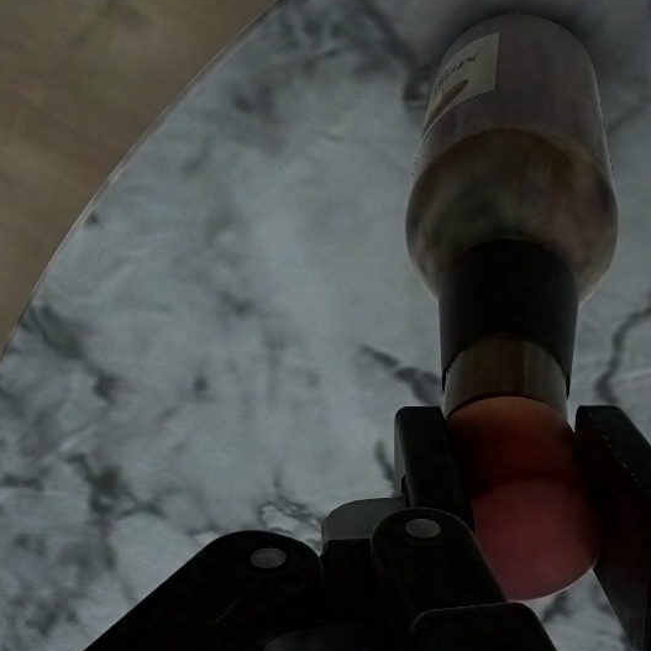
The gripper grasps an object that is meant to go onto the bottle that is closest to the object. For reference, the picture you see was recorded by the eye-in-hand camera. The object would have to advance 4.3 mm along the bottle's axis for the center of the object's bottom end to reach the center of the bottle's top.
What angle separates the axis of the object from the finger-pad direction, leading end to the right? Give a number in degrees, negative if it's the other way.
1
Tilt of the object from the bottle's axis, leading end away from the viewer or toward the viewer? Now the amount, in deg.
away, 2°
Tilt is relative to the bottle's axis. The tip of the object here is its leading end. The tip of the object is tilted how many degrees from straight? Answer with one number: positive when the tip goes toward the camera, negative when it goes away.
-2°
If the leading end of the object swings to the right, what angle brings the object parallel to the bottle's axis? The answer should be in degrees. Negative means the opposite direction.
10
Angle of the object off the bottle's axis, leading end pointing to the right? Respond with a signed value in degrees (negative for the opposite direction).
-10
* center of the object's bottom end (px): (500, 460)
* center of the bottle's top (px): (503, 444)
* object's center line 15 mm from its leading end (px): (516, 521)
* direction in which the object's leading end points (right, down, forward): [0.01, -0.47, 0.88]
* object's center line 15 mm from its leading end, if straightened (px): (498, 523)
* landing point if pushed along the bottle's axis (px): (501, 443)
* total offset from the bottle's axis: 0.4 mm
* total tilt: 10°
